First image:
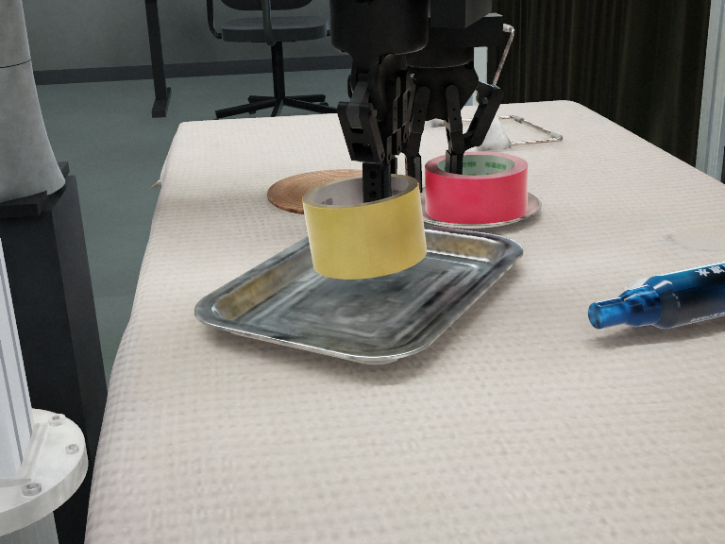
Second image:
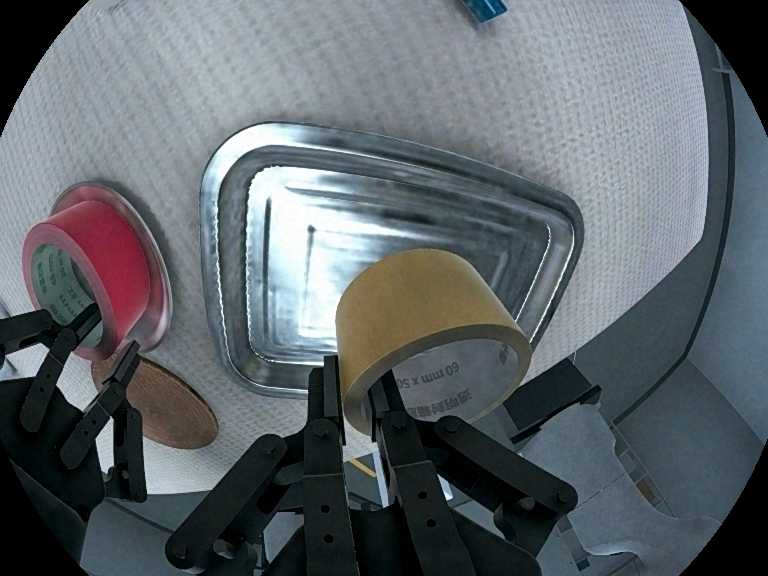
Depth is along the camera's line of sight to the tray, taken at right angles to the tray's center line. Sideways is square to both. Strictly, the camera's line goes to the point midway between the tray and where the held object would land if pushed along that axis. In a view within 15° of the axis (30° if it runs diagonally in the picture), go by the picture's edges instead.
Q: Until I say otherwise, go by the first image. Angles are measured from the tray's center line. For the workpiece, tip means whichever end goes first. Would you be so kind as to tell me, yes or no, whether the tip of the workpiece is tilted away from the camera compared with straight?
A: No
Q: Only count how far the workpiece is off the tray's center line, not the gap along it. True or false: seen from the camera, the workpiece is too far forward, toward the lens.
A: False
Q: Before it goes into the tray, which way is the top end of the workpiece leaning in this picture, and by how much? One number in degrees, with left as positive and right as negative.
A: 6°
